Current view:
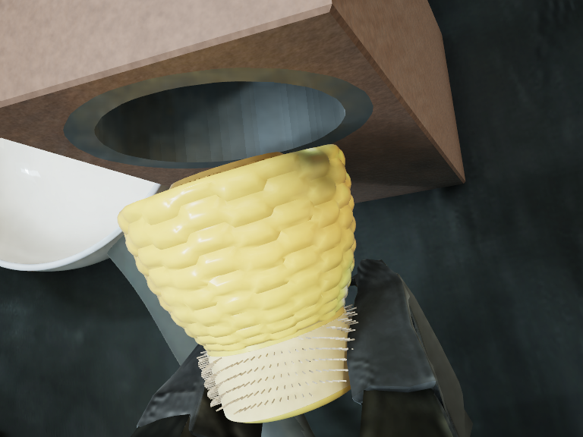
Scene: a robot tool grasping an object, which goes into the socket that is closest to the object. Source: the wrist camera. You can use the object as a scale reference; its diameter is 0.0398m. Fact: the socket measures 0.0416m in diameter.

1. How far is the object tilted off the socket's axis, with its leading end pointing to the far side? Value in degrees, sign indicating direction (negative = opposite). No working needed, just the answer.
-10
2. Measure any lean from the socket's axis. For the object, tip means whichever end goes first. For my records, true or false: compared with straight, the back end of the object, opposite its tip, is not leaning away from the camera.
False
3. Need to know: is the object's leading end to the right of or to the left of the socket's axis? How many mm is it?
0.2 mm left
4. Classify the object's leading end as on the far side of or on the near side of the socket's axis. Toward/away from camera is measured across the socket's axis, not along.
Far side
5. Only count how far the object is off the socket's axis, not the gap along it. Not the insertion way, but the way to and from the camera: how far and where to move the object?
2.5 mm closer to the camera
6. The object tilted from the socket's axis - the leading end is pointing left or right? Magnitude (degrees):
12° left
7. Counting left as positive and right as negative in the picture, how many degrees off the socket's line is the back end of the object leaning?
-12°
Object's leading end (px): [226, 168]
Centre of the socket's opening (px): [222, 128]
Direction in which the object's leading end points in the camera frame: [-0.30, -0.95, -0.03]
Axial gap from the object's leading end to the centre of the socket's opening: 6.3 mm
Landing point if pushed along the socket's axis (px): [222, 133]
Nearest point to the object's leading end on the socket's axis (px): [226, 165]
